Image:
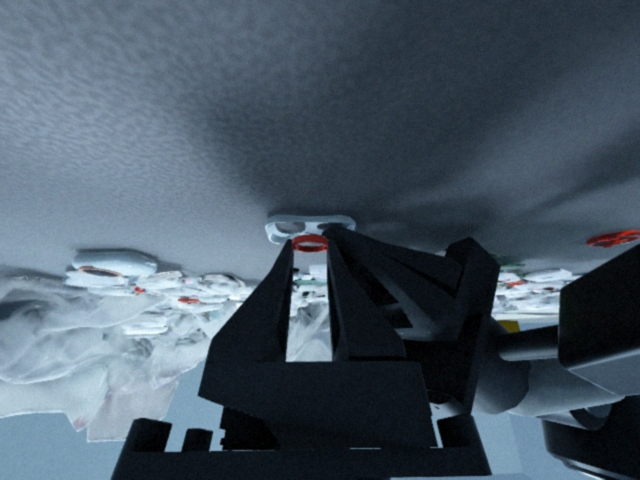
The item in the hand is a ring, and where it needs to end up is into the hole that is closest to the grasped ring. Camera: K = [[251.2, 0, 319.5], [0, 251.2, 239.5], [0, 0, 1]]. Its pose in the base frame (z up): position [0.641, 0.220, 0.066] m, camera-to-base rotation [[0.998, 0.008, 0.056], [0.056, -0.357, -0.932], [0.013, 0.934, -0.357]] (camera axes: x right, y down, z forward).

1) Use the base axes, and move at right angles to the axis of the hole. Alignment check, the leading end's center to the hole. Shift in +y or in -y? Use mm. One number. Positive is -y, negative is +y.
+2.0
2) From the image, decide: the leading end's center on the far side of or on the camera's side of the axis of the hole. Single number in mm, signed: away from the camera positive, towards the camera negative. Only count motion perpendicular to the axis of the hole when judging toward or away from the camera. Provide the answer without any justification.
-2.0
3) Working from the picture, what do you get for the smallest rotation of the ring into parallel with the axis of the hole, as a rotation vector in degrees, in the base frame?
[-6, 0, 0]
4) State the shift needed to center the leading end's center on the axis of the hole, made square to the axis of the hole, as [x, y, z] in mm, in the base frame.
[0.2, -2.0, 0.0]
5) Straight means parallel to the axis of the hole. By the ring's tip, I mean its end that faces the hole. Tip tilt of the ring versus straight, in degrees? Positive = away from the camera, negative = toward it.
-6°
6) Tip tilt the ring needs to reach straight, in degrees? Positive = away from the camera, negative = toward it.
+6°
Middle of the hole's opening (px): (310, 233)
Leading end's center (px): (310, 241)
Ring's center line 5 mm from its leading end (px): (310, 249)
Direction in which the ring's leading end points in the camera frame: [0.00, -0.96, 0.26]
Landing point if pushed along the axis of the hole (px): (310, 232)
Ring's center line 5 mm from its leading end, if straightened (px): (310, 249)
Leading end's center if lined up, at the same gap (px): (310, 242)
